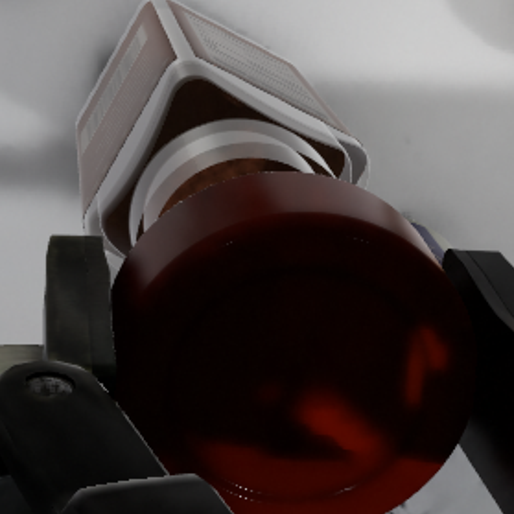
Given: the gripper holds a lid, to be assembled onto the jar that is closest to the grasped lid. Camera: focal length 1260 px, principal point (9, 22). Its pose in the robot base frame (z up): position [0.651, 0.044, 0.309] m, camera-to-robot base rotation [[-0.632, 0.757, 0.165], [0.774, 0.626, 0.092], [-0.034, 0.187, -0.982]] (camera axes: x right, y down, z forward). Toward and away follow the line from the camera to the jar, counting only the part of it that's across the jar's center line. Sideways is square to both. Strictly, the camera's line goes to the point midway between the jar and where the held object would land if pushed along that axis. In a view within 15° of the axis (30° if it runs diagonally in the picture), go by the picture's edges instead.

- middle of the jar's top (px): (248, 252)
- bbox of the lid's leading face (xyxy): [104, 170, 446, 477]
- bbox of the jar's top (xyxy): [135, 142, 362, 358]
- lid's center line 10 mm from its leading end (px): (290, 370)
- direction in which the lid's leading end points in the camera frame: [0.01, -0.26, 0.96]
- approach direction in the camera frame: [0.03, -0.19, 0.98]
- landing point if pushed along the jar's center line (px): (224, 206)
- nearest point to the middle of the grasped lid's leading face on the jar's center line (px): (305, 387)
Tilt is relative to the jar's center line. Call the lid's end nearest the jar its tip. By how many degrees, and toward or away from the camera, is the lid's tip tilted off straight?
4.6 degrees, toward the camera.
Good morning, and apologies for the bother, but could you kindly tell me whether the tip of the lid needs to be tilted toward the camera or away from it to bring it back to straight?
Away
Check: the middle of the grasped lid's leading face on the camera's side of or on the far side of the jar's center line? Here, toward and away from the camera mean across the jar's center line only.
camera's side
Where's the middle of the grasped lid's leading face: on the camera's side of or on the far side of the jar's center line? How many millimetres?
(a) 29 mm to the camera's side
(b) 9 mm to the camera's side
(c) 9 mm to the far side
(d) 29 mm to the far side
b
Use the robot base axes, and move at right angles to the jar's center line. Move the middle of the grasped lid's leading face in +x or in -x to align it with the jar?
+x
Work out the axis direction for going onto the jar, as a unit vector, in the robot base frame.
[0.00, 0.00, -1.00]
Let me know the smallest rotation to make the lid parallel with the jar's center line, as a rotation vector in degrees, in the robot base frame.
[4, -3, 0]
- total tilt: 4.7 deg
